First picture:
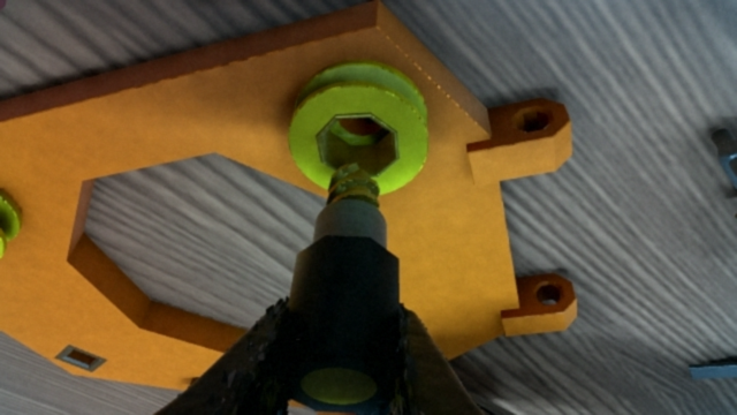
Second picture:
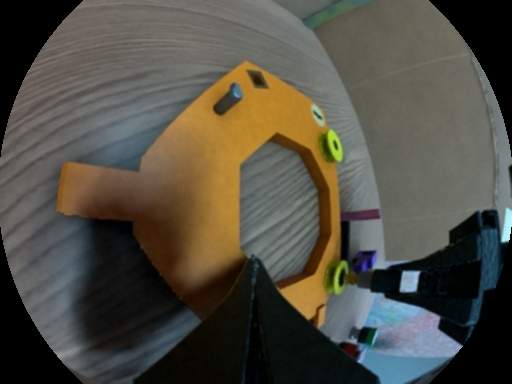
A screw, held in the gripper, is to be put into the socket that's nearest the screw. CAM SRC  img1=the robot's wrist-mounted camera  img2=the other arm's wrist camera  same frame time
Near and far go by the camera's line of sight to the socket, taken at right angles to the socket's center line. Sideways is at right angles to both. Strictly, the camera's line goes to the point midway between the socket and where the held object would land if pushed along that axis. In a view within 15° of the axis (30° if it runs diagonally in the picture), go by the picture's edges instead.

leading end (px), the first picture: [354, 179]
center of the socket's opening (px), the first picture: [357, 148]
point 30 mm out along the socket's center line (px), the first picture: [348, 241]
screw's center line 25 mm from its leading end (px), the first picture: [348, 258]
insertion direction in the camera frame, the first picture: [0.05, -0.71, 0.70]
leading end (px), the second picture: [344, 277]
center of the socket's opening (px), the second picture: [342, 277]
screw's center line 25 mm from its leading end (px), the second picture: [370, 280]
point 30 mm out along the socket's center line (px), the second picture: [372, 280]
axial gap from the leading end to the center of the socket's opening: 4.6 mm
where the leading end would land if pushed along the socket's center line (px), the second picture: [340, 277]
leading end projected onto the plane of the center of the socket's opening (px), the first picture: [356, 167]

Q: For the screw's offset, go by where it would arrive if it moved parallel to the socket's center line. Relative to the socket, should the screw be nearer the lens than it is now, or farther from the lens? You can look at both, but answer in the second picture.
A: Farther

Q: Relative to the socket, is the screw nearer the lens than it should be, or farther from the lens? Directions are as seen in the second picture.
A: Nearer

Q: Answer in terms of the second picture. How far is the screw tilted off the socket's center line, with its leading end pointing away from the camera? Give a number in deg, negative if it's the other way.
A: -0.9

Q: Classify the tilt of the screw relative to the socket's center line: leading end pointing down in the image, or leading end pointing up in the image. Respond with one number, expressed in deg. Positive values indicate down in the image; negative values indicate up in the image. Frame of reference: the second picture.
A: -1.0

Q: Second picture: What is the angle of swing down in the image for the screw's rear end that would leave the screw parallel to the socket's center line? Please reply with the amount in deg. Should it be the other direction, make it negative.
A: -1.0

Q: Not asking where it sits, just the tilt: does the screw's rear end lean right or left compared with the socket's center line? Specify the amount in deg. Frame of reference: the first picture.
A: 1.0° right

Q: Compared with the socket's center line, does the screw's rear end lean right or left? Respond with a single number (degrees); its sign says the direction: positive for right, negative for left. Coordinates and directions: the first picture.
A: +1.0
